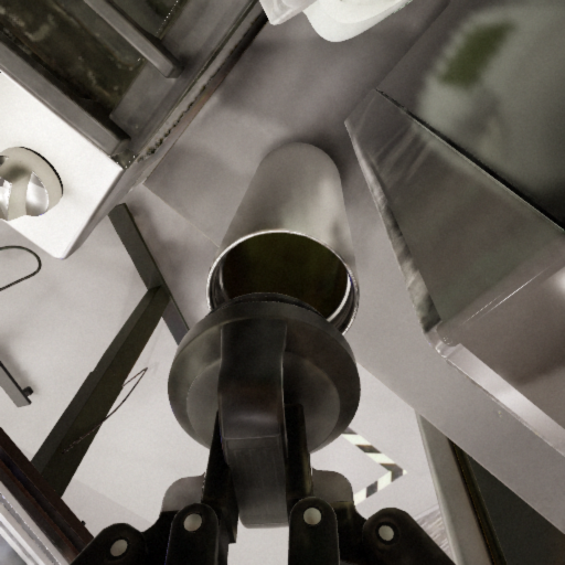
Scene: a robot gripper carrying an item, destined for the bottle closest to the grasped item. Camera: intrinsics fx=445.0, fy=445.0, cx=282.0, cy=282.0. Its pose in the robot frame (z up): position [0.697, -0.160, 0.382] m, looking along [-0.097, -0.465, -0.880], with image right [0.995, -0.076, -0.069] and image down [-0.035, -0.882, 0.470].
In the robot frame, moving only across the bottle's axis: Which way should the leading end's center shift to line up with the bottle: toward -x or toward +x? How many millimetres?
6.0 mm +x

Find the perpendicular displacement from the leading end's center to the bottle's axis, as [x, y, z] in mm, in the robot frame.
[6.0, 11.7, 0.0]

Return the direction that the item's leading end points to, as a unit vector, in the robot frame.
[-0.07, 0.01, -1.00]

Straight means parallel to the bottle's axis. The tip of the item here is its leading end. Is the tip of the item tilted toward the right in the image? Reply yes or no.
no

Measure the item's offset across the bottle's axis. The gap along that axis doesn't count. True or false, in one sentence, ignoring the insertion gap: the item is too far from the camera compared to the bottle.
True, it is too far from the camera.

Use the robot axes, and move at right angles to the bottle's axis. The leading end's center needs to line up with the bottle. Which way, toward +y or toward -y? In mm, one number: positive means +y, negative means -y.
+11.7

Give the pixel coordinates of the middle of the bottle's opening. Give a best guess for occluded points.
(281, 300)

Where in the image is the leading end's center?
(266, 350)

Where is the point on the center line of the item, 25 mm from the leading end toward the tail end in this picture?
(264, 389)

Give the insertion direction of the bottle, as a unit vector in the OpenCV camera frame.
[0.07, -0.47, 0.88]

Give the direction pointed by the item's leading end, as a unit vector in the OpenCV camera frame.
[0.00, -0.48, 0.88]

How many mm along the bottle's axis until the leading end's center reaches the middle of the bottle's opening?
24.5 mm

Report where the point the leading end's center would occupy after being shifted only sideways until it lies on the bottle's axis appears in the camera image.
(277, 328)

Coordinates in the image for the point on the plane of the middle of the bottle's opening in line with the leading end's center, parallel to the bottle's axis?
(271, 321)

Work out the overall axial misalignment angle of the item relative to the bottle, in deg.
4
